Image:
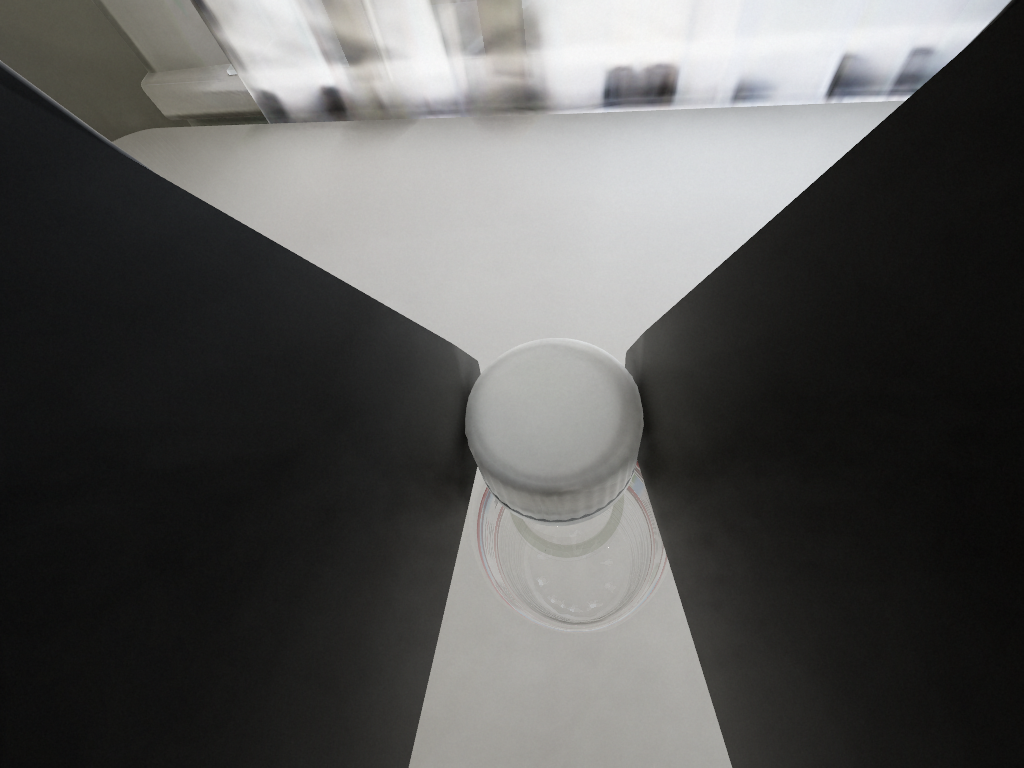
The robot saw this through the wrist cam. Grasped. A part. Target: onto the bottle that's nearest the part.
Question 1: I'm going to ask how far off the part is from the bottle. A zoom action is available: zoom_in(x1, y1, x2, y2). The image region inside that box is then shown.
zoom_in(380, 260, 700, 580)
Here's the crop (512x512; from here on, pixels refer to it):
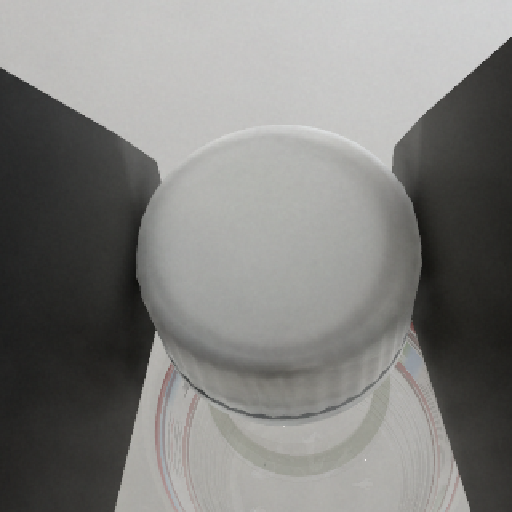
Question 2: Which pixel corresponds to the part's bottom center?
x=282, y=298
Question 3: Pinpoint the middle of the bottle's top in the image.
x=295, y=376
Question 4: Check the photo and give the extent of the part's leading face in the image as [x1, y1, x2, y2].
[158, 193, 411, 425]
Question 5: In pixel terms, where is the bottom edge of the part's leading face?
x=287, y=426
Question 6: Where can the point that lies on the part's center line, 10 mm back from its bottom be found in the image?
x=277, y=256
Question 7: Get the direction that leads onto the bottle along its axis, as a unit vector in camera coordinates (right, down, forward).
[0.14, 0.44, 0.89]
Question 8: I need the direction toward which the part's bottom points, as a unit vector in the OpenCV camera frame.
[0.13, 0.54, 0.83]
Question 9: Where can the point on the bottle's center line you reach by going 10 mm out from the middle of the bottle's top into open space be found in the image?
x=293, y=361
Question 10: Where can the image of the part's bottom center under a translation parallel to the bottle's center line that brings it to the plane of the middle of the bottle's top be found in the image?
x=293, y=376
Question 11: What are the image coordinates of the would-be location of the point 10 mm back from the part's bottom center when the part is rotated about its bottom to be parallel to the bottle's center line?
x=277, y=266
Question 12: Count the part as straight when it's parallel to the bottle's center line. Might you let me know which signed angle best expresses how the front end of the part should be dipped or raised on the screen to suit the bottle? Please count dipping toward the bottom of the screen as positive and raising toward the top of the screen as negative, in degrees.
-6.1°
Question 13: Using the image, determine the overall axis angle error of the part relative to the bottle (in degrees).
6.1°
